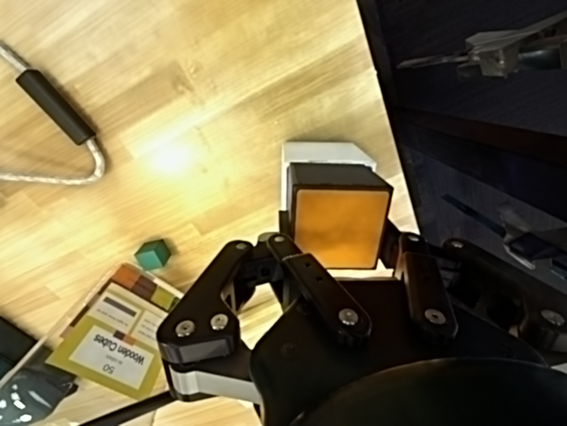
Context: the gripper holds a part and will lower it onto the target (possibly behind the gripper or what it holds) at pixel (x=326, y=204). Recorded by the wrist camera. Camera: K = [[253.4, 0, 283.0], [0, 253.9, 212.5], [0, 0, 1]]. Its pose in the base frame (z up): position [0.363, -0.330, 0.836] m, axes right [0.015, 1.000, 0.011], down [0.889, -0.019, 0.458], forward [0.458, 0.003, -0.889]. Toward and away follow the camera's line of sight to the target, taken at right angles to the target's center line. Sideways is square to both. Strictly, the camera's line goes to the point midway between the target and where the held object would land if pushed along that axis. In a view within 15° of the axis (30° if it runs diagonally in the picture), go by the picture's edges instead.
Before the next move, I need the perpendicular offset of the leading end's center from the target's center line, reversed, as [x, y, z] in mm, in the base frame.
[10.9, 4.4, 0.0]

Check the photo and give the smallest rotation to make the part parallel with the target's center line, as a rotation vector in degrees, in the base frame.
[0, 3, 0]

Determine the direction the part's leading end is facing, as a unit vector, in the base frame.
[0.05, 0.00, -1.00]

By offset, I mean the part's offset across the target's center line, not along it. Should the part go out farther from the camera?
Yes

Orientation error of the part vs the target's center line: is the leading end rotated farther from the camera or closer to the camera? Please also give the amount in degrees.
3 degrees farther

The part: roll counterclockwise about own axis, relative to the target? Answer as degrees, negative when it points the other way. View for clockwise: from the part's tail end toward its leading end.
-1

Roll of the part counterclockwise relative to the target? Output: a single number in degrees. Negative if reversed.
-1

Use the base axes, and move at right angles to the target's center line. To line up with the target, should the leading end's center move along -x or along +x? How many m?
0.011 m +x

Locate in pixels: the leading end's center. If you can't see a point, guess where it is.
(323, 197)

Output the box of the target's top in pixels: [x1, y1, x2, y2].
[281, 161, 377, 241]

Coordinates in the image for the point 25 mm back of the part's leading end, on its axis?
(329, 210)

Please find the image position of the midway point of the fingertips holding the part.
(327, 220)

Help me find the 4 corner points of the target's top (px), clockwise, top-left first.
(283, 161), (377, 162), (362, 241), (281, 241)

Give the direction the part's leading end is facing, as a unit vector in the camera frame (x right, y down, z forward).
[-0.01, -0.41, 0.91]

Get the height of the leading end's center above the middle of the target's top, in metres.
0.010

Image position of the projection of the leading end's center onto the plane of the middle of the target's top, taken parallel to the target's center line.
(321, 192)

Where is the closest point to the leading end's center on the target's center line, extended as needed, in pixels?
(328, 210)

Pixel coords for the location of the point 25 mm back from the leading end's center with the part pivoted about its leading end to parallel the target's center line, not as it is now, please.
(328, 212)
